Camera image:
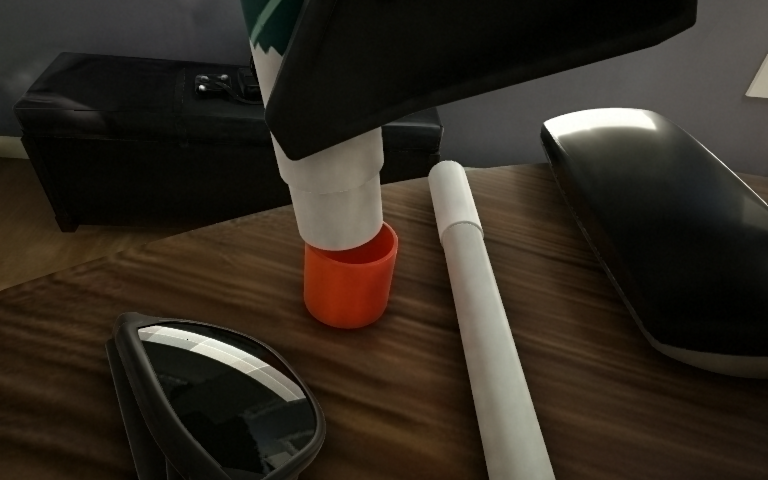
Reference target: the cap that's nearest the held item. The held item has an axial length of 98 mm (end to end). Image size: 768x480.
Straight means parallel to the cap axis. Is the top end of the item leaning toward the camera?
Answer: Yes

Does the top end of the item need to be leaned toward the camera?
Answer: No

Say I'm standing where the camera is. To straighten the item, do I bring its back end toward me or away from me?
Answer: Away

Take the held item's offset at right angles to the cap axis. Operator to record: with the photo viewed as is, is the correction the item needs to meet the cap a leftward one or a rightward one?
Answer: Rightward

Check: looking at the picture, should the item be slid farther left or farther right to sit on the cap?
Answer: Farther right

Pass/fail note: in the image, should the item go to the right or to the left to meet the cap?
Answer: To the right

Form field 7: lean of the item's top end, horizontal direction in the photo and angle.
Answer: Left, 11°

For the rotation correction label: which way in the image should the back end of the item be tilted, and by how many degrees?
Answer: Right, 11°

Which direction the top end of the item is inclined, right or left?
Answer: It is inclined to the left.

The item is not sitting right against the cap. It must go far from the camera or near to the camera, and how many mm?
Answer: Far from the camera, by 0.9 mm.
